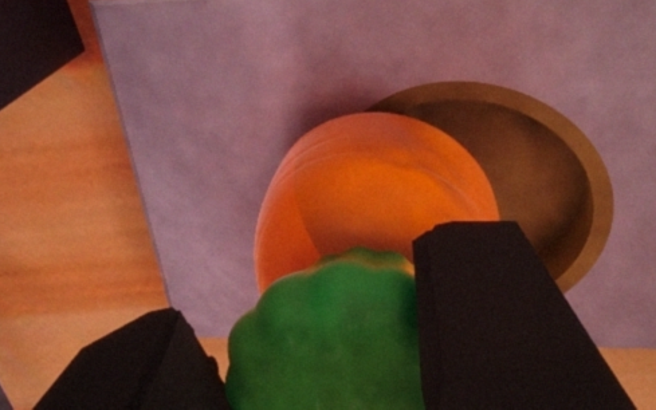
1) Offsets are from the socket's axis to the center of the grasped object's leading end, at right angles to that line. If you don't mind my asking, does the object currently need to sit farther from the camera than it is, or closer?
farther

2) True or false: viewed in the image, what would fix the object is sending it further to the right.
True

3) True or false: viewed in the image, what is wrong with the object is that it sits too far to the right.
False

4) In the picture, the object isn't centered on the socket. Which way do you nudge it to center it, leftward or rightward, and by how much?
Rightward, 13.1 mm

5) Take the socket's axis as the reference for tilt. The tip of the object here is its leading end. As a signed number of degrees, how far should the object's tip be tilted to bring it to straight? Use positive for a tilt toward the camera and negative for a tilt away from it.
+9°

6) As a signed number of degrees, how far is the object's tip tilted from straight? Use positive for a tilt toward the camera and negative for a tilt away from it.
-9°

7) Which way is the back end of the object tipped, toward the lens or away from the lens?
Toward the lens
